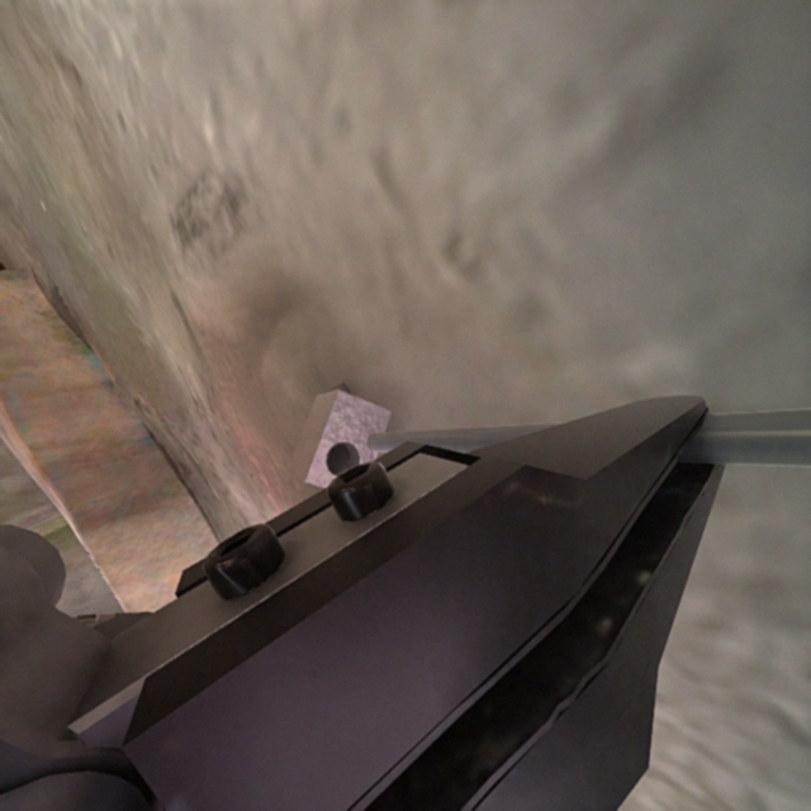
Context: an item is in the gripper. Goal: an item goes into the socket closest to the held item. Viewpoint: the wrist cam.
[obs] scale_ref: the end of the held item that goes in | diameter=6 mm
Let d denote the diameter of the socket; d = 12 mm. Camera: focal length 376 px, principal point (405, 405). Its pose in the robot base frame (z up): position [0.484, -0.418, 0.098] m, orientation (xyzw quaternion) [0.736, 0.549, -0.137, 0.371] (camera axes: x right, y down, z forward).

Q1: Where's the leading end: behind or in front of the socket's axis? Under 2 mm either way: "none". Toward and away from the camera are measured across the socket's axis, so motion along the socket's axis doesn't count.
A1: behind

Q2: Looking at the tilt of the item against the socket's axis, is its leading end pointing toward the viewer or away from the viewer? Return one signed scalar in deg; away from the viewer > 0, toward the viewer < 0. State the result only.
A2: -6

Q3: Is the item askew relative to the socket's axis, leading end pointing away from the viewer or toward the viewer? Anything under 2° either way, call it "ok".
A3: toward

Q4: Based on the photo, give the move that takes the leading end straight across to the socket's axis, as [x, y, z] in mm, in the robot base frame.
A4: [3.5, -2.3, 7.2]

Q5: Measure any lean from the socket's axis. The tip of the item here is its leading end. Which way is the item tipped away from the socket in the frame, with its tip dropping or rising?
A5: dropping

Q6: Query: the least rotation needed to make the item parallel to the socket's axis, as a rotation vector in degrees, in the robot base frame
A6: [7, 0, 1]

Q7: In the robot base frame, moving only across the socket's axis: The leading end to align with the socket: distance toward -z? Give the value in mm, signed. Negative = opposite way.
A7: -7.2
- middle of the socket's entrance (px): (343, 459)
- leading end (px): (373, 442)
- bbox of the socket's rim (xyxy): [326, 441, 359, 477]
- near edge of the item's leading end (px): (365, 440)
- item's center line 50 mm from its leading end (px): (491, 440)
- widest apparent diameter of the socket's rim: 36 px
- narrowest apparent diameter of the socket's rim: 33 px
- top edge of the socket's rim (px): (346, 442)
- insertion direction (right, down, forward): [-0.44, 0.05, 0.90]
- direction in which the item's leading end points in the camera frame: [-0.54, 0.09, 0.84]
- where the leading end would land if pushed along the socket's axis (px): (358, 440)
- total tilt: 7°
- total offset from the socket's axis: 8.3 mm
